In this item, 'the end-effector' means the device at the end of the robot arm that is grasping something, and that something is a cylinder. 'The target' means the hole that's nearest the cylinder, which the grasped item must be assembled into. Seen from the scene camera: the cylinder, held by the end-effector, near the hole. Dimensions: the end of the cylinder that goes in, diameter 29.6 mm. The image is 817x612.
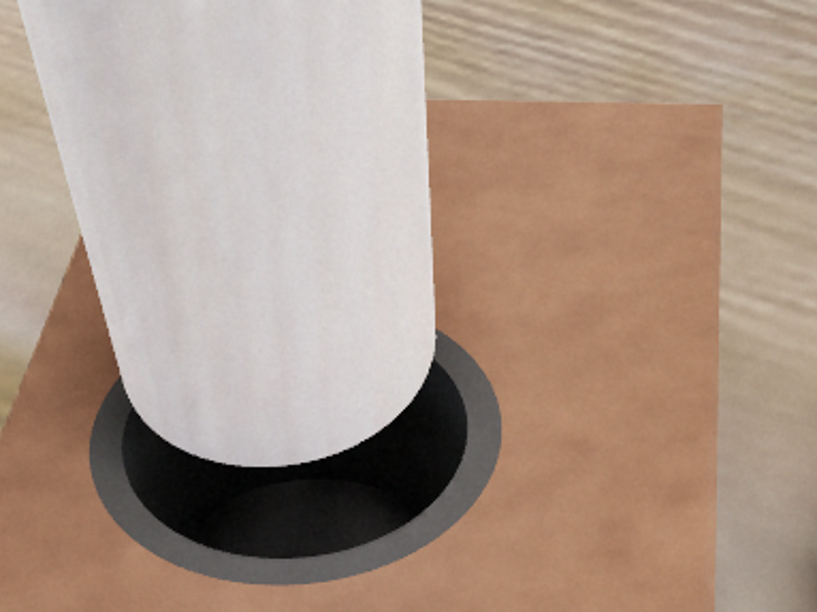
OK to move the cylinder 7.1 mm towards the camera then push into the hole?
Not yet. Swing the cylinder's top 6 degrees away from the camera, pivoting on its lower end. Then make that move, and push it straight in.
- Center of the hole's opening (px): [292, 430]
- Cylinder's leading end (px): [276, 345]
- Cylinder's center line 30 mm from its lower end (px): [236, 83]
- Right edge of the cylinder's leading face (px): [434, 323]
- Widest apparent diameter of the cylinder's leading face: 316 px
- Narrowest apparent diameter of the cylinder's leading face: 231 px
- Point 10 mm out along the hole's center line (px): [284, 348]
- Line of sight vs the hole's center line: 47 degrees
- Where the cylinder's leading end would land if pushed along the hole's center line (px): [280, 380]
